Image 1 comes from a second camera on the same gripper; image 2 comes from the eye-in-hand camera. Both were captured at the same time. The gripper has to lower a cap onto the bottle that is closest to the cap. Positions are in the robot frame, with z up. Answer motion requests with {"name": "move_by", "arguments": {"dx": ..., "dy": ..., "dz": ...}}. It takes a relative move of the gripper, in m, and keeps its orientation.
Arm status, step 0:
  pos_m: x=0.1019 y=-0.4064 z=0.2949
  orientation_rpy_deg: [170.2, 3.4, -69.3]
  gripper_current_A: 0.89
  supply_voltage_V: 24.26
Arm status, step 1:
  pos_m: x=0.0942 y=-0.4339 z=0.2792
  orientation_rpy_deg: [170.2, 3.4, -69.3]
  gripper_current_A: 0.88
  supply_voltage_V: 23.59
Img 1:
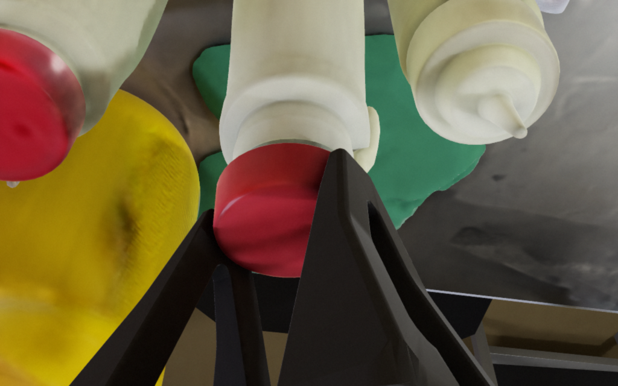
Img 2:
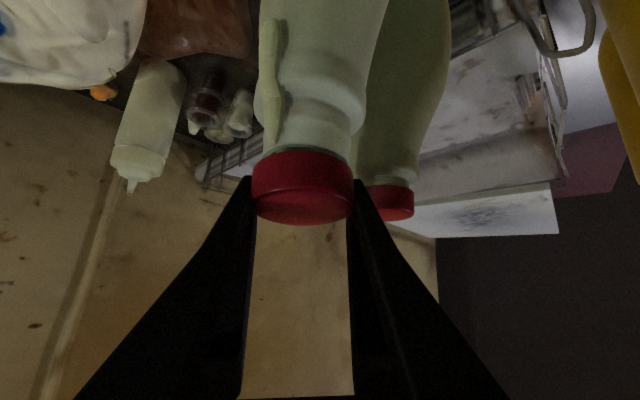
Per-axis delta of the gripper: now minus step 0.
x=-0.0077 y=-0.0275 z=-0.0157
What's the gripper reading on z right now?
0.2792
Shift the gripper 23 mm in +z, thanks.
{"name": "move_by", "arguments": {"dx": 0.0000, "dy": 0.0000, "dz": 0.0230}}
